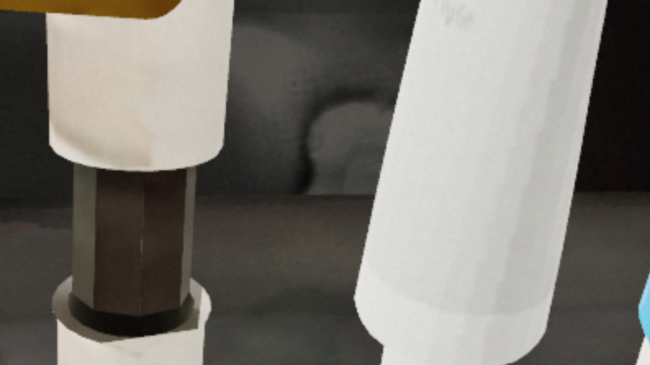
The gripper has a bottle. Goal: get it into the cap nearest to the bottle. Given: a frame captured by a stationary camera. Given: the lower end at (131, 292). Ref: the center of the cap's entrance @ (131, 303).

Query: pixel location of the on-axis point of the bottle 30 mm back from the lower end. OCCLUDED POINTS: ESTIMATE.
(135, 91)
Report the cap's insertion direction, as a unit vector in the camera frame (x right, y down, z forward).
[-0.04, 0.83, 0.55]
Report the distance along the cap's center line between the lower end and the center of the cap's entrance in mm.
1.9 mm
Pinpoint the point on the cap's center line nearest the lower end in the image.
(131, 292)
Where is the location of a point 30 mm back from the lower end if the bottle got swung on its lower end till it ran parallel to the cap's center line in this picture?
(138, 102)
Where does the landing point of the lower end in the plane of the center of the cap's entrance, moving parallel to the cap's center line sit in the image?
(130, 303)
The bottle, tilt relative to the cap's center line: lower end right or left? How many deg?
right, 1 deg
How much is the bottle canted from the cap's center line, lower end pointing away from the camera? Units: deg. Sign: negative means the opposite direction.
-9
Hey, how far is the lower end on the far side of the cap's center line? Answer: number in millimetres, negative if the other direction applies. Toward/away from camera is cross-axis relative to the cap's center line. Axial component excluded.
0.0
